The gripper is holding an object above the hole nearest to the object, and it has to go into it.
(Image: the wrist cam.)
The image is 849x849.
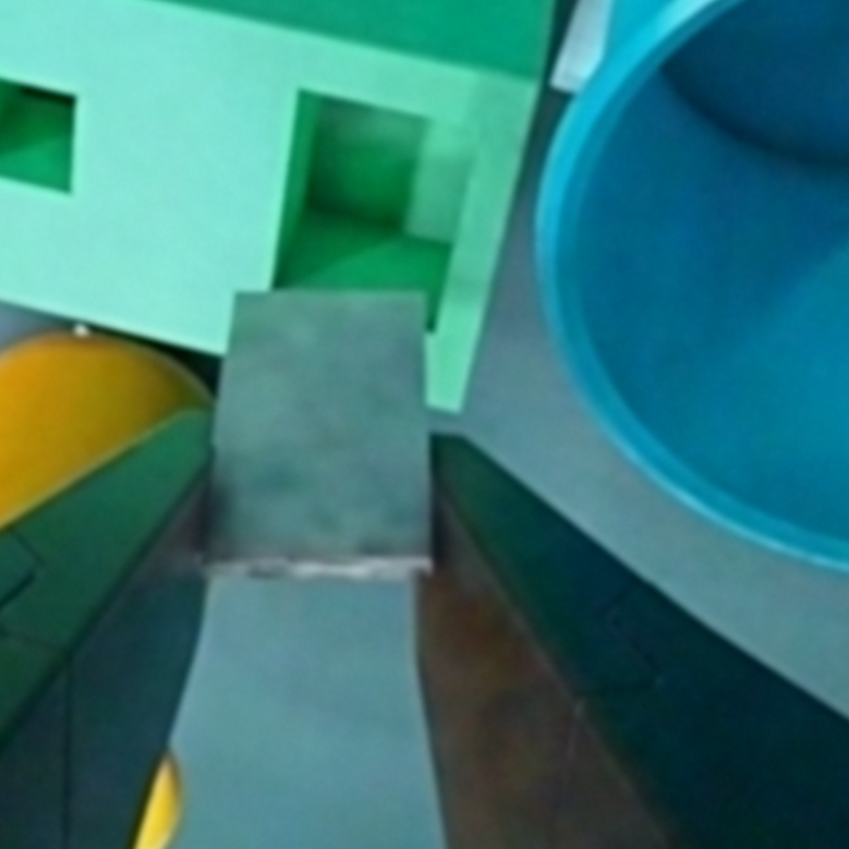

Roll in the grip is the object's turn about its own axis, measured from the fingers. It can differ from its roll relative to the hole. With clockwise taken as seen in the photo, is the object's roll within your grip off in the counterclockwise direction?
Yes
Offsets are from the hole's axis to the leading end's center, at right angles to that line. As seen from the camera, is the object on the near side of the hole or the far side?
far
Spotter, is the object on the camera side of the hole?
No
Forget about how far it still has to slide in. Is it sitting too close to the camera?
No
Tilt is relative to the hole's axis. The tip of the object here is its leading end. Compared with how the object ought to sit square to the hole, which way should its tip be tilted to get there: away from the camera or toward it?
Away from the camera
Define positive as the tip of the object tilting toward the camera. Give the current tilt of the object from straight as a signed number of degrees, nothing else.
4
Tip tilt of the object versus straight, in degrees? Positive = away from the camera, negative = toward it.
-4°
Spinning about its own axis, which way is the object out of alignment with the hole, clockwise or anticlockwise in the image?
It's out anticlockwise.
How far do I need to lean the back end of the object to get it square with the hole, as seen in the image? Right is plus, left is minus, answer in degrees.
-11°
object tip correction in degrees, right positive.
11
